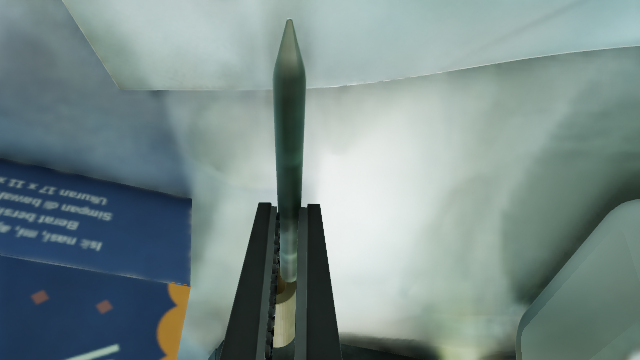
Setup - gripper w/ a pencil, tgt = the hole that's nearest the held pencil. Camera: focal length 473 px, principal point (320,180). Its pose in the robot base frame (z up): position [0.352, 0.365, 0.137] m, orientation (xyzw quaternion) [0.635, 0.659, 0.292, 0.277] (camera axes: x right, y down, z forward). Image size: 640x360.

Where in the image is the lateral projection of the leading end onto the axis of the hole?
(275,283)
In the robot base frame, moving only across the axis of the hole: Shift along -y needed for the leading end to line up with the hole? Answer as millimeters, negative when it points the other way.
+6
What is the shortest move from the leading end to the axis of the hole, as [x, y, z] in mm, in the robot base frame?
[0.0, -6.4, 4.8]
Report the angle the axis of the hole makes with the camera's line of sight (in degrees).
30
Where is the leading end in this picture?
(289,274)
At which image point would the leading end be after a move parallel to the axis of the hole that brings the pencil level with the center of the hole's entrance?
(289,275)
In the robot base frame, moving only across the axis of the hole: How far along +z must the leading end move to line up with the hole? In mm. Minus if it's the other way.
+5
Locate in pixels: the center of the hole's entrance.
(275,284)
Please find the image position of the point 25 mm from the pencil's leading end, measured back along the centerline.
(289,252)
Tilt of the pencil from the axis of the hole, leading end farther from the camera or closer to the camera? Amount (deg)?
9 degrees farther
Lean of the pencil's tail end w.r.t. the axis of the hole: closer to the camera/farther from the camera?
closer
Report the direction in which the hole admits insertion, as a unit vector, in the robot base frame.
[1.00, 0.00, 0.00]
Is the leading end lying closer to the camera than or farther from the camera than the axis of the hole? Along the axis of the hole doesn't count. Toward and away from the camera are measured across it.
farther
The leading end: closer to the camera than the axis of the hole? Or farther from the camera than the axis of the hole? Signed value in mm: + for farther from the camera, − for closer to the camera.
+4
